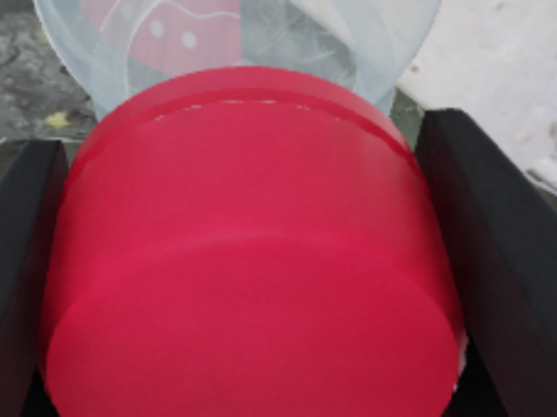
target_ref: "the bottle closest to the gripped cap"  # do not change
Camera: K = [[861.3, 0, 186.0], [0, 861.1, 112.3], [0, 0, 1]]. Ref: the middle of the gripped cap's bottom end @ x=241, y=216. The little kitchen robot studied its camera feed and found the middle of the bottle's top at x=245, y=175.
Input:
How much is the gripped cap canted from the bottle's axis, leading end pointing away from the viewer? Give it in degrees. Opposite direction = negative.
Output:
-4
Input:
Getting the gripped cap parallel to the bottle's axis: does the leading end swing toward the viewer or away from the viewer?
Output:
away
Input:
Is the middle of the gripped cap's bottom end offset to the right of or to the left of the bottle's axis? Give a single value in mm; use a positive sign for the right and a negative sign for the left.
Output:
-1
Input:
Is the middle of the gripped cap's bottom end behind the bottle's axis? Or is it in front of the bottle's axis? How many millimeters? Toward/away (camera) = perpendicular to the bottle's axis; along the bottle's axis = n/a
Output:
behind, 1 mm
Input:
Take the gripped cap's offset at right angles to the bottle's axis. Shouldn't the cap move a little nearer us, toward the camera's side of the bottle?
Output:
Yes
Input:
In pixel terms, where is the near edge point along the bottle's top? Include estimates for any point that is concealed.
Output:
x=241, y=56
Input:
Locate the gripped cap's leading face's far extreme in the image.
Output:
x=247, y=334
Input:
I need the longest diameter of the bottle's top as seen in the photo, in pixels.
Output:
270 px
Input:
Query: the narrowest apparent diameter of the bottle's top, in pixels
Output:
218 px
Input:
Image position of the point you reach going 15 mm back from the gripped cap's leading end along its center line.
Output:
x=248, y=352
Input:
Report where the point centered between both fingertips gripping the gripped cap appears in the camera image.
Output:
x=238, y=165
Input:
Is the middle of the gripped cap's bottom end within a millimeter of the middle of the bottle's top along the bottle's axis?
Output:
no
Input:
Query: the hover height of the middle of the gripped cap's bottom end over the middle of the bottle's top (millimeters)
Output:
5 mm
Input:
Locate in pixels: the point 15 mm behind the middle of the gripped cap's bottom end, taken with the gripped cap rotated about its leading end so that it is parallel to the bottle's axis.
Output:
x=246, y=343
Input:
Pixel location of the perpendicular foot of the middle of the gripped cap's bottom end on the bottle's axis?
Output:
x=247, y=208
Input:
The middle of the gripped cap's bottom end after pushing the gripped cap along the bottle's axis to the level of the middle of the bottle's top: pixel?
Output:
x=240, y=183
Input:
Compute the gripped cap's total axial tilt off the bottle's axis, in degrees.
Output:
4°
